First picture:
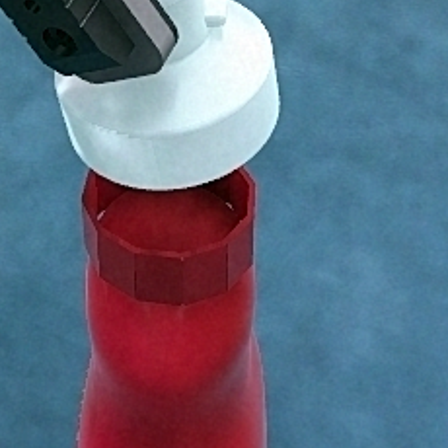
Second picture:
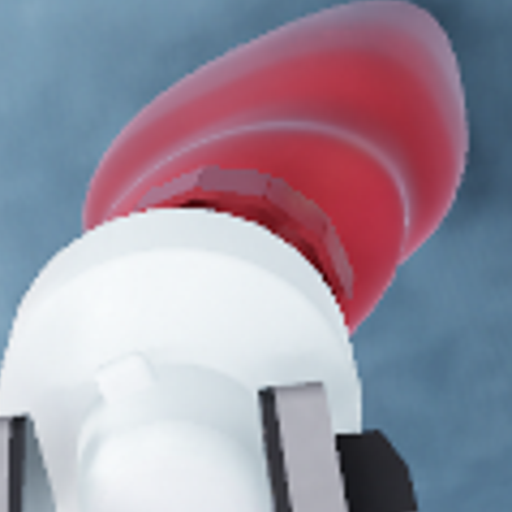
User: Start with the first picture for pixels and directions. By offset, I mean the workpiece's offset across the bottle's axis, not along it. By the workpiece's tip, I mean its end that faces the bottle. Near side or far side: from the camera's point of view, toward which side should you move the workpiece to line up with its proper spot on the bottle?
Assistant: Near side
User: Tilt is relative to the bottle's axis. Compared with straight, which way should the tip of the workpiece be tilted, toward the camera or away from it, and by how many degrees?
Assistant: Toward the camera, 5°
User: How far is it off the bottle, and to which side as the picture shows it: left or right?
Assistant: 1 mm to the right
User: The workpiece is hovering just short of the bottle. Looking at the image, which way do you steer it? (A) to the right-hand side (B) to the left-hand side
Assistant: B
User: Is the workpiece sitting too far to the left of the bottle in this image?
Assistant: No
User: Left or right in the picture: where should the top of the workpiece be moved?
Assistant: Right
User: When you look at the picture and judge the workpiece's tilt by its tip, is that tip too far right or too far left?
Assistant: The tip is too far right.
